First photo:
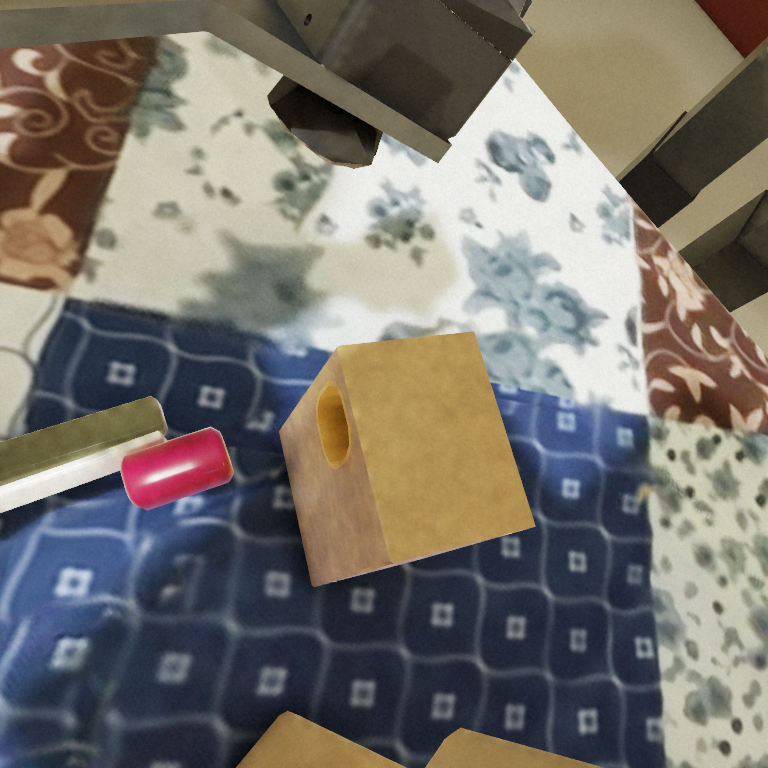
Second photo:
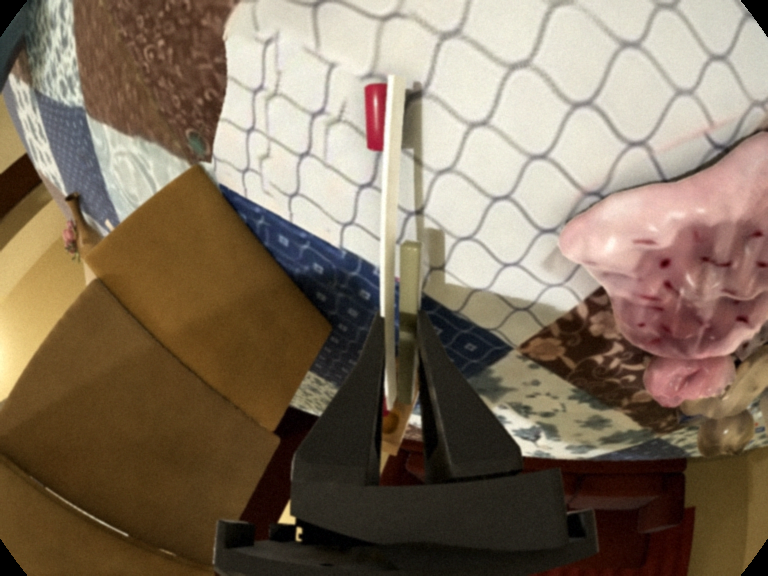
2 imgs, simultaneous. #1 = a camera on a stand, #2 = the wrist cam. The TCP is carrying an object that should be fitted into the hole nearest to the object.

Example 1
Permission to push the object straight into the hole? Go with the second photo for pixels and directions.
No. Tilt the object's tail end 14° to the near side, pivoting on its leading end. Shift the object 2.8 mm right. Then push it straight in.
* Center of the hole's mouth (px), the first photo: (332, 425)
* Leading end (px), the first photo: (227, 452)
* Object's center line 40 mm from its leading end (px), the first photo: (26, 517)
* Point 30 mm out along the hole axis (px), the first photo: (197, 447)
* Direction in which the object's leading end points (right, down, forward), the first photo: [0.93, -0.29, 0.22]
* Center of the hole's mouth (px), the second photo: (386, 419)
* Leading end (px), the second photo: (382, 408)
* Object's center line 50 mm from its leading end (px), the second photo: (381, 351)
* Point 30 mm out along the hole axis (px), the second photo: (387, 404)
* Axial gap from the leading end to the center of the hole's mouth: 24.3 mm
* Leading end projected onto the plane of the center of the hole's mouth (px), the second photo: (382, 420)
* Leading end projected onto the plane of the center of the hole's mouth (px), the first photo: (336, 434)
